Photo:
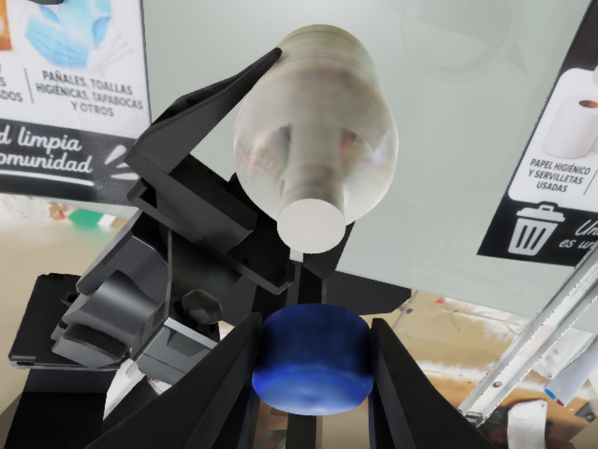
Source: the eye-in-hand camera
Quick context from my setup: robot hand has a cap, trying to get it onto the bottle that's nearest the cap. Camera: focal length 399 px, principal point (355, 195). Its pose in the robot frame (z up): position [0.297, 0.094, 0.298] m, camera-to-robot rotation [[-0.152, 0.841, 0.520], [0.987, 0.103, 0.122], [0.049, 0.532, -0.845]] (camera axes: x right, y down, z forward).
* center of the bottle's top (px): (311, 227)
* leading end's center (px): (316, 334)
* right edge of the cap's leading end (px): (370, 336)
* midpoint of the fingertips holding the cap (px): (316, 333)
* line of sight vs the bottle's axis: 37°
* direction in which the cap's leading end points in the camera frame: [-0.01, -0.65, 0.76]
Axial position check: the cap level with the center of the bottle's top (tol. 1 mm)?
no
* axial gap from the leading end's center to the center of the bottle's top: 44.9 mm
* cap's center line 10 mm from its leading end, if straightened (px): (315, 368)
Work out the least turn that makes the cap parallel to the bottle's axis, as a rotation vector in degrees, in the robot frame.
[-1, -9, 0]
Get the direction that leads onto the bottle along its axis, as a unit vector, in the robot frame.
[0.00, 0.00, -1.00]
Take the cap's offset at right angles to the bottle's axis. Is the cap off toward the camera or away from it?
away
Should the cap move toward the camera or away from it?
toward
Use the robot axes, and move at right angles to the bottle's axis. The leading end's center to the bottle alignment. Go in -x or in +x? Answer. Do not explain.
-x
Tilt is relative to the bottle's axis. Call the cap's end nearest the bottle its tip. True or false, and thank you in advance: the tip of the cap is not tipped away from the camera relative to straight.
True
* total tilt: 9°
